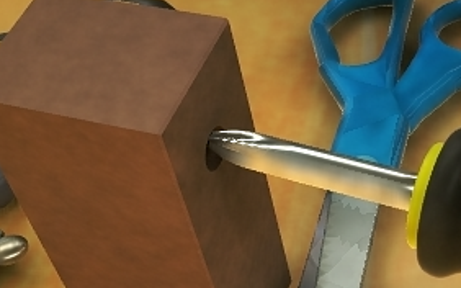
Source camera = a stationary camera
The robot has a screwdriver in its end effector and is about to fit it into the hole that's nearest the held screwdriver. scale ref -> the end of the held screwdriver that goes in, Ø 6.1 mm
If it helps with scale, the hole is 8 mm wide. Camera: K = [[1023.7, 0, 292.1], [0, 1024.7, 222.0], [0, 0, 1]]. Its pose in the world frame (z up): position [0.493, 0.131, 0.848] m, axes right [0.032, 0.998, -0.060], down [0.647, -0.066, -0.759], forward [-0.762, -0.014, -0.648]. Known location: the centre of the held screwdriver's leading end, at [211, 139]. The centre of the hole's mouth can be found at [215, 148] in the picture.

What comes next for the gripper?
Tilt the screwdriver's rear end 4° up in the image, pivoting on its leading end. Move the screwdriver 0.001 m down in the image and 0.005 m away from the camera. Then push it straight in.
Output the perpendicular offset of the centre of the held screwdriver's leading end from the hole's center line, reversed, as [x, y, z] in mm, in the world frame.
[-2.5, 1.1, -4.0]
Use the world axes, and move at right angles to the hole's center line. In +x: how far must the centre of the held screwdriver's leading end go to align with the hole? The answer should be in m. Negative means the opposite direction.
-0.002
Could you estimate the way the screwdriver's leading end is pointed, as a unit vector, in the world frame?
[-0.43, -0.90, 0.06]
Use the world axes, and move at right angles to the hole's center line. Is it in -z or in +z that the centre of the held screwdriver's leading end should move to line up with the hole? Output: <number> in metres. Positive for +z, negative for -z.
-0.004
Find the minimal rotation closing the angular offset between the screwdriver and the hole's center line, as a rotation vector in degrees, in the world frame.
[3, -1, 1]
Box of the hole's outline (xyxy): [205, 125, 225, 171]
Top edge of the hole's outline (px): [220, 125]
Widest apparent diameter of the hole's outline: 47 px
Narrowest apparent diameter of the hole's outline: 19 px
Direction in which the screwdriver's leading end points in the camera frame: [-0.92, -0.26, 0.30]
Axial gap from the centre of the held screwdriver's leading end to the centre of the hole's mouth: 0.001 m
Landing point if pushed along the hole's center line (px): [206, 138]
